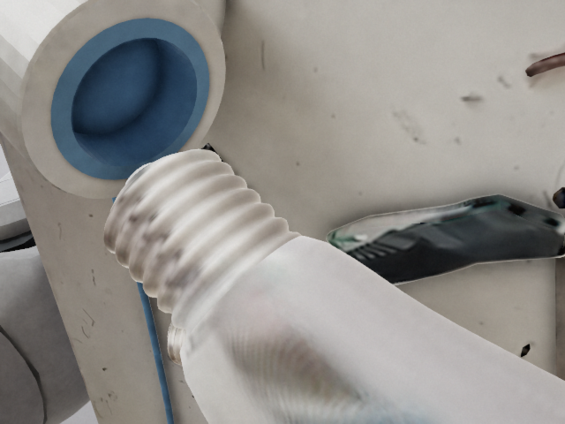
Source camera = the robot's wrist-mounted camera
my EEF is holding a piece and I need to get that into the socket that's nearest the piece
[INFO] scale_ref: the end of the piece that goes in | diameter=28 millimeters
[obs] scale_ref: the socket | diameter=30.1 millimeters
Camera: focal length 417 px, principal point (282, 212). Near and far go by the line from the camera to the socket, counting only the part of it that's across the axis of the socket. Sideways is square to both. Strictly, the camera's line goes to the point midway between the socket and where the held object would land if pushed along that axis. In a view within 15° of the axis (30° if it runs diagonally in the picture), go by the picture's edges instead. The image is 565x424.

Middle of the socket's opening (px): (141, 107)
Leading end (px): (142, 176)
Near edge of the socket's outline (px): (95, 60)
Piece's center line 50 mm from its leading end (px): (323, 371)
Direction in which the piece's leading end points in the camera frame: [-0.70, -0.68, 0.23]
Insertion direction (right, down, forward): [-0.72, -0.59, 0.38]
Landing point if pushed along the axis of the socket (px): (106, 143)
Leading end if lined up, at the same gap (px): (178, 138)
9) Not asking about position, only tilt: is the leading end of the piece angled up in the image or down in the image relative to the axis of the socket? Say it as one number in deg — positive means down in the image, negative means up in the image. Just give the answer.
-4
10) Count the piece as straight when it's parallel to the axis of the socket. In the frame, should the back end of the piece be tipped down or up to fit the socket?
up
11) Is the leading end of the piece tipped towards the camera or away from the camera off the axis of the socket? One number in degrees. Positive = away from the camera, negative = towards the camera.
-9
